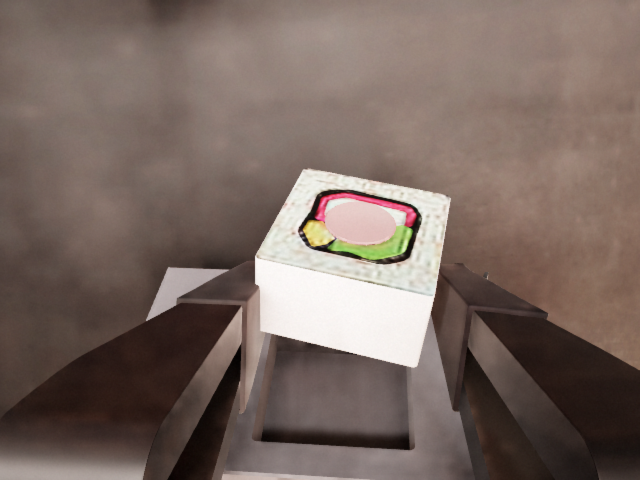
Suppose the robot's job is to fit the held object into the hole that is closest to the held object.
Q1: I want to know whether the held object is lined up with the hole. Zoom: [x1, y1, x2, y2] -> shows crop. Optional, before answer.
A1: [180, 140, 520, 480]
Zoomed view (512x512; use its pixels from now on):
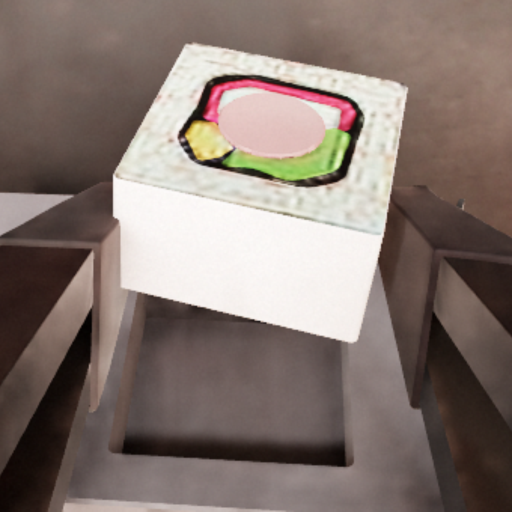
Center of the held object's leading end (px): (258, 233)
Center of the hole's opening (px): (236, 359)
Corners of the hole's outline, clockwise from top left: (141, 271), (344, 280), (354, 467), (106, 453)
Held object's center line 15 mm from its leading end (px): (267, 160)
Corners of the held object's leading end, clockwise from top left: (181, 142), (384, 185), (356, 348), (110, 288)
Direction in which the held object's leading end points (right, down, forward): [-0.06, 0.79, 0.61]
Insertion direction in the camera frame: [0.02, 0.78, 0.62]
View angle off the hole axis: 39 degrees
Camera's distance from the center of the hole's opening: 16.4 cm
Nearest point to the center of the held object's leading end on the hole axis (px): (236, 253)
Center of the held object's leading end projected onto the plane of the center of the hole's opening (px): (256, 339)
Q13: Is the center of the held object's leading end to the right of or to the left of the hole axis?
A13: Right
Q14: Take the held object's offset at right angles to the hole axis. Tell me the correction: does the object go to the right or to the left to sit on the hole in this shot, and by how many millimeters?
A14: To the left, 3.4 millimeters
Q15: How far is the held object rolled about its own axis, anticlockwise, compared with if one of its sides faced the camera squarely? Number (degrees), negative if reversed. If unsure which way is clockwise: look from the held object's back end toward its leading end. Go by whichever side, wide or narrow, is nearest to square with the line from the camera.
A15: -7
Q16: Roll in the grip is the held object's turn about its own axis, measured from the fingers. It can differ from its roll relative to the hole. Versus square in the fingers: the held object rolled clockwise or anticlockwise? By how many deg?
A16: 12 degrees clockwise
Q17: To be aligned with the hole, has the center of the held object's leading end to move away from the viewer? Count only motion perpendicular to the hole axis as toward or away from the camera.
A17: No
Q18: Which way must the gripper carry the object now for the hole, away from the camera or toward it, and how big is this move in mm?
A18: Toward the camera, 4.6 mm.
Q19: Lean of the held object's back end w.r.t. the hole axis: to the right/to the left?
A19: Right
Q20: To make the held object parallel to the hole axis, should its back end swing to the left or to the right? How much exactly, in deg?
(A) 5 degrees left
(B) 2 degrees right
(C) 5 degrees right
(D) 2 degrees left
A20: A
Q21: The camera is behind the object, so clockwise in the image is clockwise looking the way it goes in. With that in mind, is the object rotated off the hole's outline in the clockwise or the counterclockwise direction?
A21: It's rotated off in the clockwise direction.
